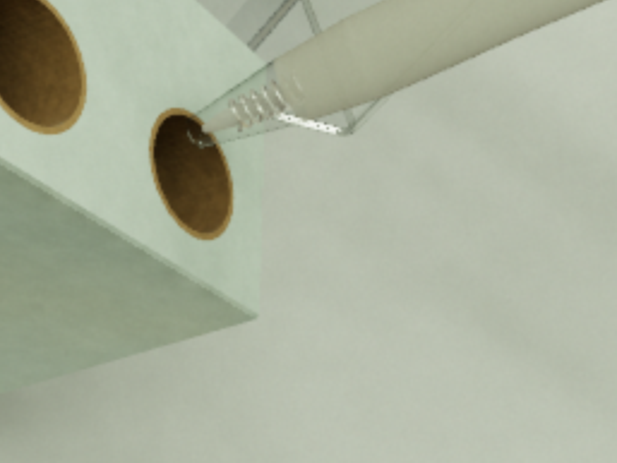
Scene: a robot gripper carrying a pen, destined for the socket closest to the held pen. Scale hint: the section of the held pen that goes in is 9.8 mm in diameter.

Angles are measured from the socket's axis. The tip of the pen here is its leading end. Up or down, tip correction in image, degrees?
Up 5°
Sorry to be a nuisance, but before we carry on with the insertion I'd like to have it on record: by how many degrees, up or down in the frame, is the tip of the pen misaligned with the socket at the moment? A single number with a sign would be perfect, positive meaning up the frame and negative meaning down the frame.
-5°
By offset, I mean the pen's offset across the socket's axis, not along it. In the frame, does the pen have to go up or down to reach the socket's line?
It has to go down in the frame.
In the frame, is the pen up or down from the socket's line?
It's up from the line in the frame.
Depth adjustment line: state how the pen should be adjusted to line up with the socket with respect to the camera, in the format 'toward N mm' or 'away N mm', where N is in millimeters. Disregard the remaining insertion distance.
away 2.0 mm
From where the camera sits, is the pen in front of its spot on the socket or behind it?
in front
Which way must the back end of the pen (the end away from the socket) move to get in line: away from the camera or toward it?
Toward it
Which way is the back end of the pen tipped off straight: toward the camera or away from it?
The back end is tipped away from the camera.
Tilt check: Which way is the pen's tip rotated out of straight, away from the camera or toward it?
The tip is rotated 14° toward the camera.
